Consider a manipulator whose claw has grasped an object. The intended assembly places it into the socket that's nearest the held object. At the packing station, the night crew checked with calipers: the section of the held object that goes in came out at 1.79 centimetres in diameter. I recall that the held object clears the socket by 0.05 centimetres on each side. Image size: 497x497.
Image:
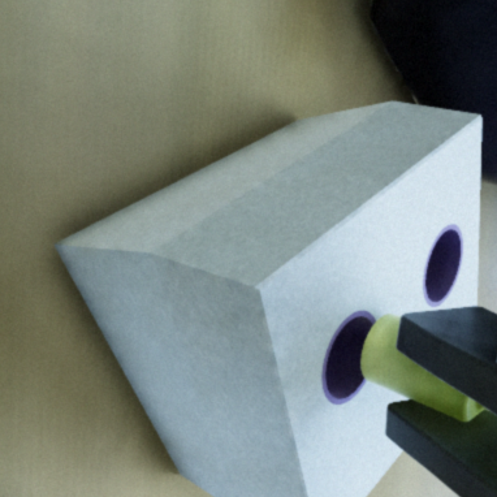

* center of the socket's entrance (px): (351, 358)
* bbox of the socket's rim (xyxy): [325, 316, 375, 398]
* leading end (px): (380, 347)

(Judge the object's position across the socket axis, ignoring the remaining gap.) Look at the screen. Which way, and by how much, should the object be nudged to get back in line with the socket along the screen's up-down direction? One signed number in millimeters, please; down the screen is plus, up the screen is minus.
+4.3 mm
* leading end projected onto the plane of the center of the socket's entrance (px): (368, 343)
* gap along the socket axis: 3.4 mm

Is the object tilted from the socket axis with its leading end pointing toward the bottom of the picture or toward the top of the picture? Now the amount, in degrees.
0°
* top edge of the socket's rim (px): (365, 317)
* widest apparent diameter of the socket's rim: 86 px
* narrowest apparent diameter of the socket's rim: 43 px

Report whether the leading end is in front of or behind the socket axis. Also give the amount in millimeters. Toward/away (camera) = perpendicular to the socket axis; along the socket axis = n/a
4.8 mm behind
